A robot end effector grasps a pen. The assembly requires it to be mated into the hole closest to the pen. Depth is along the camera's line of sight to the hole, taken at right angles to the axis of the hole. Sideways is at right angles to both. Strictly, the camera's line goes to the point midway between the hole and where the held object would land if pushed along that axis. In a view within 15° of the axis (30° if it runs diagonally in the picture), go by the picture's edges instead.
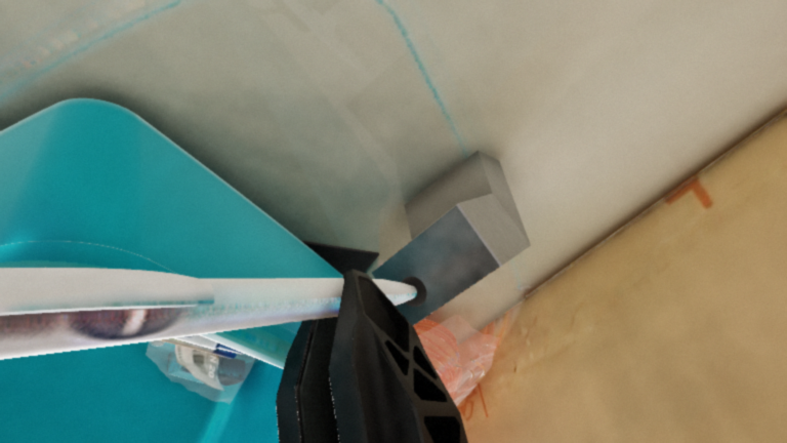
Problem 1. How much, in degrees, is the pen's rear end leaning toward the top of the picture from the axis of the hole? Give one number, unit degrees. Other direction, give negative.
13.4
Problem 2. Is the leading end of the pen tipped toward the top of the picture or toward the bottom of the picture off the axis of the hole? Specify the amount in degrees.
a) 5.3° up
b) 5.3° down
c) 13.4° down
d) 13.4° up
c
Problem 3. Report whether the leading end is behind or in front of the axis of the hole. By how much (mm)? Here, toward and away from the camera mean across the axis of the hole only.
In front, 2.3 mm
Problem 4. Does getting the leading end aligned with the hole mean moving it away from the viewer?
Yes
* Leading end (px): [412, 292]
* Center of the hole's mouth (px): [412, 291]
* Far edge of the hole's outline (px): [401, 298]
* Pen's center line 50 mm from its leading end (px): [297, 299]
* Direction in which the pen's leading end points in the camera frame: [0.57, 0.08, 0.82]
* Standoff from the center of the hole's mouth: 3.9 mm
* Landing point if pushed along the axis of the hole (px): [418, 289]
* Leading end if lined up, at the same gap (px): [407, 294]
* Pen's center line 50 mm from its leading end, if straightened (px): [313, 347]
